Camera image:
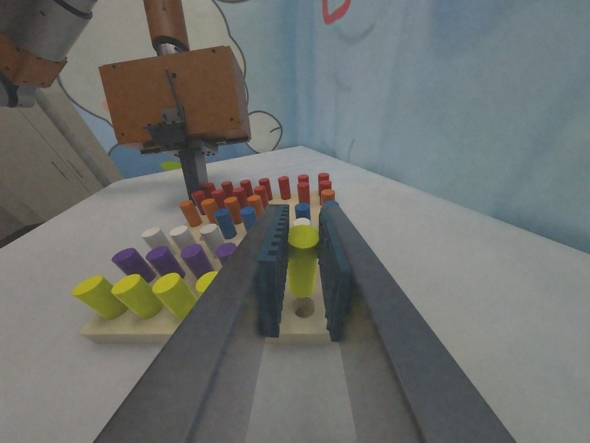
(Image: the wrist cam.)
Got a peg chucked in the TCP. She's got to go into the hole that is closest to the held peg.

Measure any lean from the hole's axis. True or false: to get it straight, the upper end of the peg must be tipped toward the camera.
False
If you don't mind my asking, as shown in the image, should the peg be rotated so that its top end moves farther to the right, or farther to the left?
Its top end should move 5° farther to the left.
